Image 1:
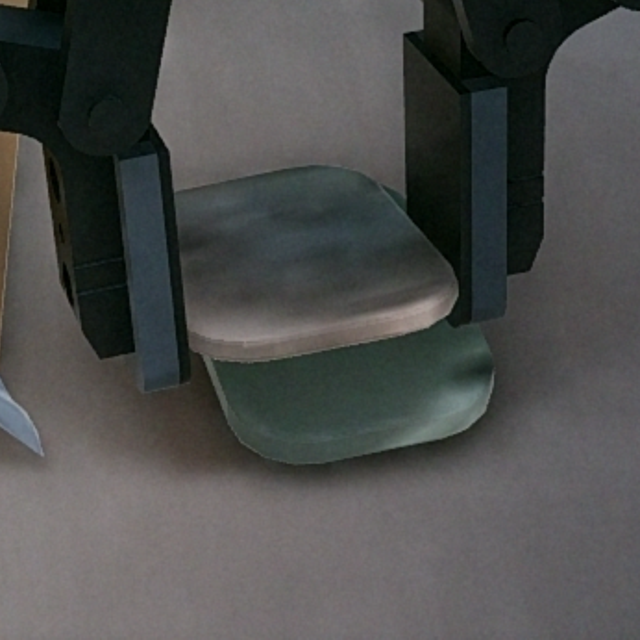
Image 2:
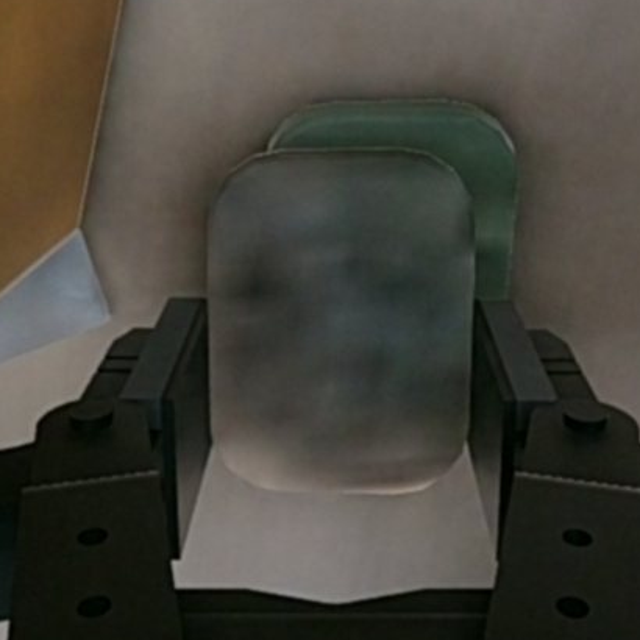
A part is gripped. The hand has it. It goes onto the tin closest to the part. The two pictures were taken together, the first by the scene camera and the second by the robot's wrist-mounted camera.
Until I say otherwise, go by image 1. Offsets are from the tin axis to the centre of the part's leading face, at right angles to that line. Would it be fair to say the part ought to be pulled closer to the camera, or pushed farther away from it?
pushed
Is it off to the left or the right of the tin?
left
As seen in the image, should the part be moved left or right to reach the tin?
Right
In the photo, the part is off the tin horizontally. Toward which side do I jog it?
The right side
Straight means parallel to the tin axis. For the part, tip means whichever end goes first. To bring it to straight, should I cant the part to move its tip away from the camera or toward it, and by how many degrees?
Tip away from the camera, 16.7°
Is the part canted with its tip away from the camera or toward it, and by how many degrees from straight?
Tip toward the camera, 16.7°
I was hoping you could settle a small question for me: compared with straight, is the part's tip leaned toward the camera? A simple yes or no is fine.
Yes
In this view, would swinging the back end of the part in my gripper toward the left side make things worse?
Yes
